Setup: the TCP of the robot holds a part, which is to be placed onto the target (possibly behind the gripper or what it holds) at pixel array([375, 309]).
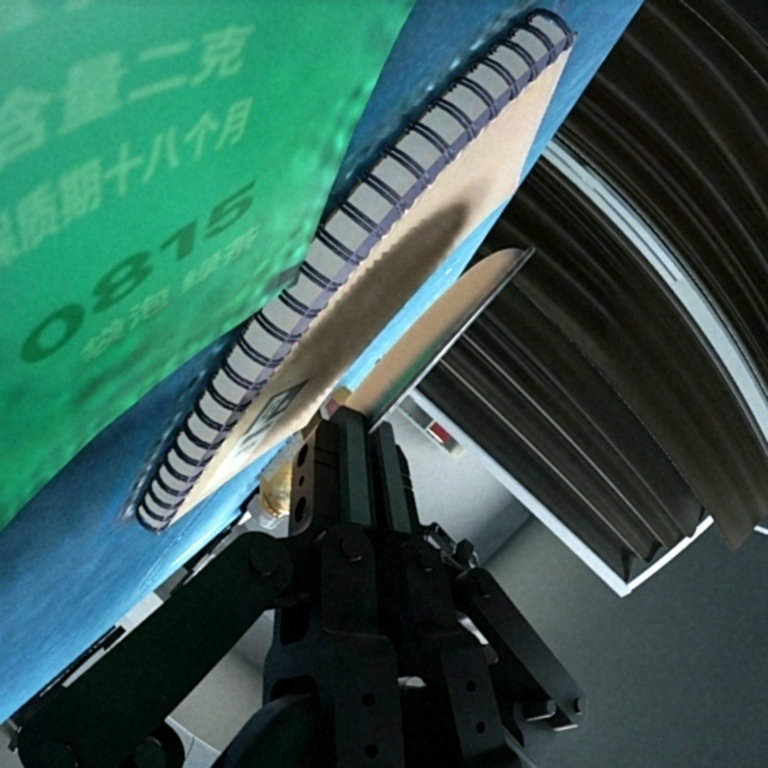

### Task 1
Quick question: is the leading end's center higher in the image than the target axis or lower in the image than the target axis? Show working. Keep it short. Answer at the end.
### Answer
Leading end at (400, 354), target at (375, 309)
Gap along the axis ≈ 19.4 mm
Pushed straight on, it lands at (367, 324)
Its miss has a component of 16.7 px down in the image
Scale that way ≈ 2.39 px/mm
Offset = 16.7 / 2.39 = 7.0 mm
Final answer: Lower
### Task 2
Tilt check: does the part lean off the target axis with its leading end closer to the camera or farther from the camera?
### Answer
Farther
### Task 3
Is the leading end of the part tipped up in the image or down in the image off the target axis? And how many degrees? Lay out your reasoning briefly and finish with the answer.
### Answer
Leading end at (400, 354)
10 mm back along its center line: (417, 370)
If it were straight, that would be at (417, 370)
The difference has a component of 0.3 px up in the image
At about 2.31 px/mm, that's 0.3 / 2.31 = 0.1 mm
Its rear end leans asin(0.1 / 10) = 1° that way, so its leading end points down in the image
Final answer: 1° down
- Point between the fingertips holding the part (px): (350, 450)
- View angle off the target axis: 81°
